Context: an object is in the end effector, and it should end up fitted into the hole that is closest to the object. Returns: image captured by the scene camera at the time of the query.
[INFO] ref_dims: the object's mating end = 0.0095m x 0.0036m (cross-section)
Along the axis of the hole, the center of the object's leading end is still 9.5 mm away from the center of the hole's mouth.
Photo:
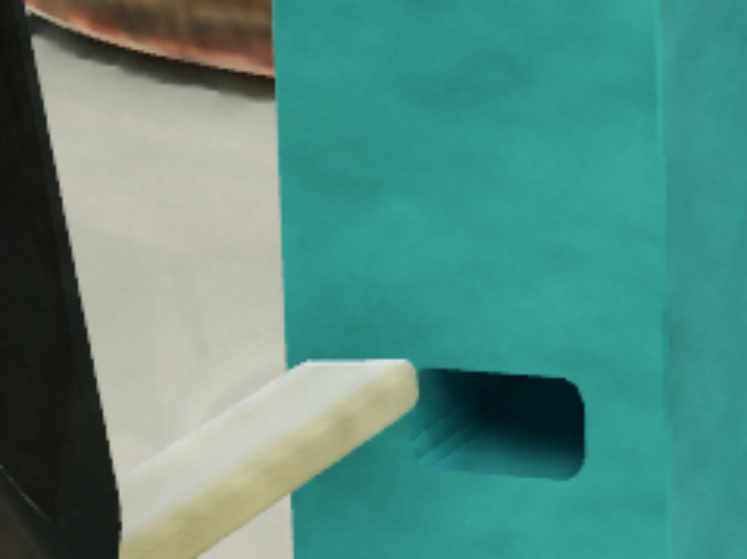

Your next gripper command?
Roll the object 5° clockwise, as seen from its rear end. Move the object 5.8 mm right and 5.3 mm toward the bottom of the picture. Then push it straight in.
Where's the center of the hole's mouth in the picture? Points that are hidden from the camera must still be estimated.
x=496, y=423
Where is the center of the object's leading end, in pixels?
x=366, y=379
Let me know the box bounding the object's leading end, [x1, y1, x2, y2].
[306, 353, 426, 404]
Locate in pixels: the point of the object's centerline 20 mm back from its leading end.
x=251, y=455
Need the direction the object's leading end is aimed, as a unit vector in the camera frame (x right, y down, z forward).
[0.33, -0.24, 0.91]
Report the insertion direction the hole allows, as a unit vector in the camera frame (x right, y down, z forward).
[0.33, -0.24, 0.91]
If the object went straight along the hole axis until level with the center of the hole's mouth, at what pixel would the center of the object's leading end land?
x=418, y=344
